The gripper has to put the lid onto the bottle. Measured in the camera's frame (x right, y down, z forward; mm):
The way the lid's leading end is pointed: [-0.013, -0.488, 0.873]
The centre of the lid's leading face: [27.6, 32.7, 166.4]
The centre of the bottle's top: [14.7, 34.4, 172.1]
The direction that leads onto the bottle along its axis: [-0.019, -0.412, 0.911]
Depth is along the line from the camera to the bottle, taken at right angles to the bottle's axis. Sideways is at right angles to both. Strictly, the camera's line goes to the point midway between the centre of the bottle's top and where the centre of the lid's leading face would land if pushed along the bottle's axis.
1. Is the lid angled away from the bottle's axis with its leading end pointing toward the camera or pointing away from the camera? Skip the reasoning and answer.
Toward
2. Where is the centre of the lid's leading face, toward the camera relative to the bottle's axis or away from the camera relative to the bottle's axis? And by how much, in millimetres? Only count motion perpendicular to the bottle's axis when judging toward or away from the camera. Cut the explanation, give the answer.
Toward, 1 mm
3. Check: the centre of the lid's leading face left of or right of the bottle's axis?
Right
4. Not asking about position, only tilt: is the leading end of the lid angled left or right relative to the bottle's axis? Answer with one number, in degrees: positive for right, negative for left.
+1.5
